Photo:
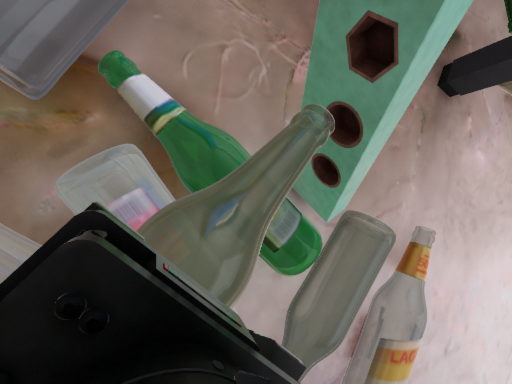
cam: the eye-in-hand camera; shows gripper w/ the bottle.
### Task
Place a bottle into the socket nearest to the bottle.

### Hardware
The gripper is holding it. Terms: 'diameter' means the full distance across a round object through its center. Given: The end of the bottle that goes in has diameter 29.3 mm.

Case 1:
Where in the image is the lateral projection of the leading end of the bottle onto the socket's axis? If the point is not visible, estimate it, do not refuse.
[324, 136]
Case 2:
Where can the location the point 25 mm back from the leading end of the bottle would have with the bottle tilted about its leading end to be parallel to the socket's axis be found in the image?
[293, 132]
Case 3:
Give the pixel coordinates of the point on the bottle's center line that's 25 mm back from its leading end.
[298, 141]
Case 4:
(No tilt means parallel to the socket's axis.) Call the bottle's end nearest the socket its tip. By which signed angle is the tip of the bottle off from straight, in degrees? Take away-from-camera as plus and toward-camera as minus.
-4°
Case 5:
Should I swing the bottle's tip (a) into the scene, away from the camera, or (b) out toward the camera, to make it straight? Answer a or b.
a
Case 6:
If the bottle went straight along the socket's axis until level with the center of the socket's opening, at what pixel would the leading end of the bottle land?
[338, 107]
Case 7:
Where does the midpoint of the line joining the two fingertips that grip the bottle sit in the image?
[155, 293]
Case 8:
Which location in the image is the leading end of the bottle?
[320, 117]
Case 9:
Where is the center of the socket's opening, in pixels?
[342, 125]
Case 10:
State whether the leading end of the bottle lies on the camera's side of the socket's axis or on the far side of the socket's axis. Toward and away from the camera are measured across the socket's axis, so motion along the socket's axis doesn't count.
Camera's side
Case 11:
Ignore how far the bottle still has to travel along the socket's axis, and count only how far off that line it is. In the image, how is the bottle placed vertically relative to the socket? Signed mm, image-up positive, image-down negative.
+13.1 mm
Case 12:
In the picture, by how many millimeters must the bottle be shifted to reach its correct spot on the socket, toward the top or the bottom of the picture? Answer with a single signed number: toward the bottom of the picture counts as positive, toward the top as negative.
+13.1 mm
